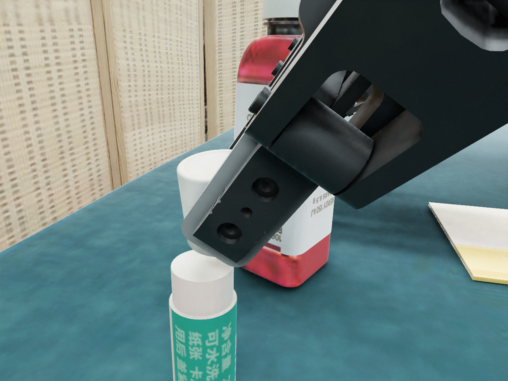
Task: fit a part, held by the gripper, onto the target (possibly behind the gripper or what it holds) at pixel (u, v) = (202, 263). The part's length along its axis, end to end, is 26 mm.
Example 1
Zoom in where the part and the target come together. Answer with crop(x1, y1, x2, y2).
crop(130, 140, 320, 330)
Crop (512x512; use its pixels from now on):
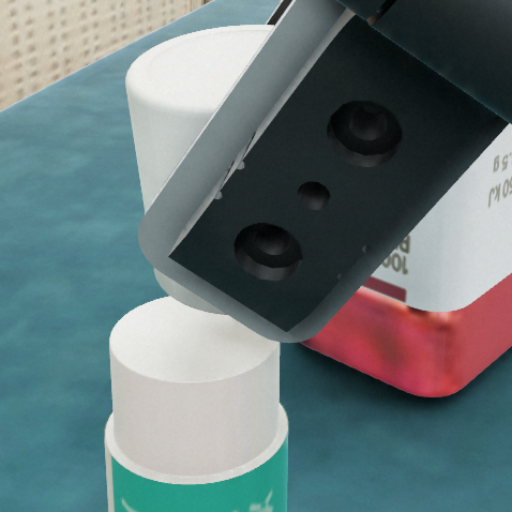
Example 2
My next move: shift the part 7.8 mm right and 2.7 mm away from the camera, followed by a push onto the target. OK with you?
Not yet. That move goes the wrong way. Tilt the part's top 4.7° right and 5.9° away from the camera, pivoting on its bottom. Move the part 7.8 mm left and 2.7 mm away from the camera. Then push it straight on.
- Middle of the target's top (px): (195, 332)
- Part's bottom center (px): (255, 255)
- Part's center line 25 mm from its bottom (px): (237, 69)
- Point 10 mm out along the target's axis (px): (193, 264)
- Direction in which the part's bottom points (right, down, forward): [0.05, 0.89, 0.45]
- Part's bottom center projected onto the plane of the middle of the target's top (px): (256, 341)
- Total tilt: 7.5°
